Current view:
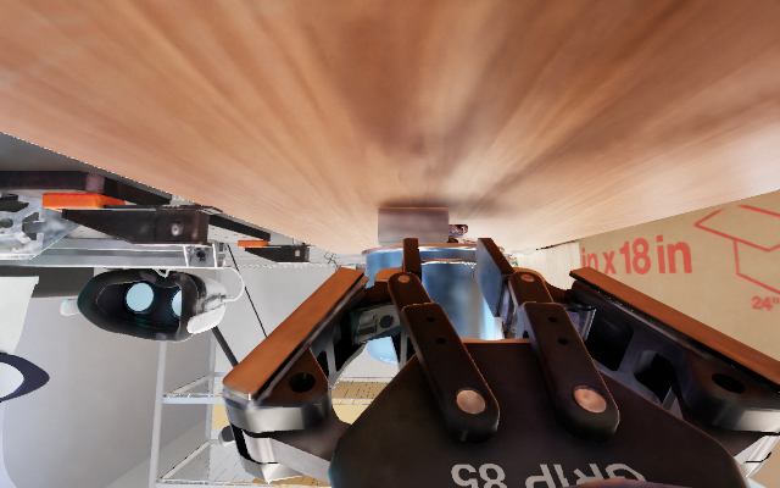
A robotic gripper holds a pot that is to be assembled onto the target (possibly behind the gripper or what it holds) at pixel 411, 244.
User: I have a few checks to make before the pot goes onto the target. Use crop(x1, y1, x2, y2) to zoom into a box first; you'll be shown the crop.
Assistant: crop(320, 150, 560, 390)
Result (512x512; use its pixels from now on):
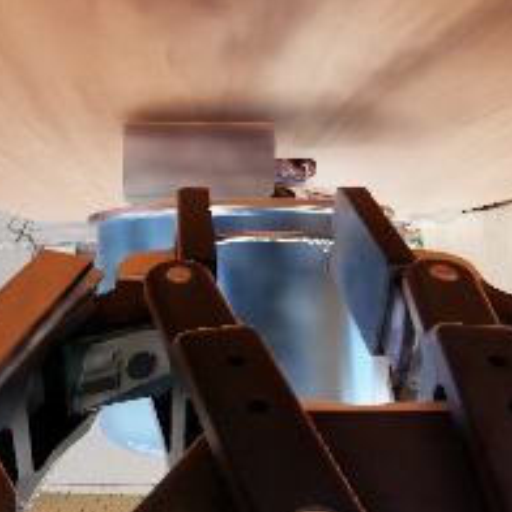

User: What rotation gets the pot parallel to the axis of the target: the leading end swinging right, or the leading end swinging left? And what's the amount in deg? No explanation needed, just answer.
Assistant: right, 1°

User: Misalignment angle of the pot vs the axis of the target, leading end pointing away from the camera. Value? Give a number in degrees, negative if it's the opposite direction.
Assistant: 0

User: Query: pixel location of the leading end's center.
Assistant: (236, 215)

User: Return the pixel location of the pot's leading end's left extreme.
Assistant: (86, 218)

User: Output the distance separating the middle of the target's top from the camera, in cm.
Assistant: 23.7 cm

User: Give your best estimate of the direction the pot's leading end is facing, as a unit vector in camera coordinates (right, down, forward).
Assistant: [-0.01, -0.99, 0.12]

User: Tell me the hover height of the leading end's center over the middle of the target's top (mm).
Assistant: 5.2 mm

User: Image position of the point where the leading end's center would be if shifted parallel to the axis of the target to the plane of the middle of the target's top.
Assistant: (236, 199)
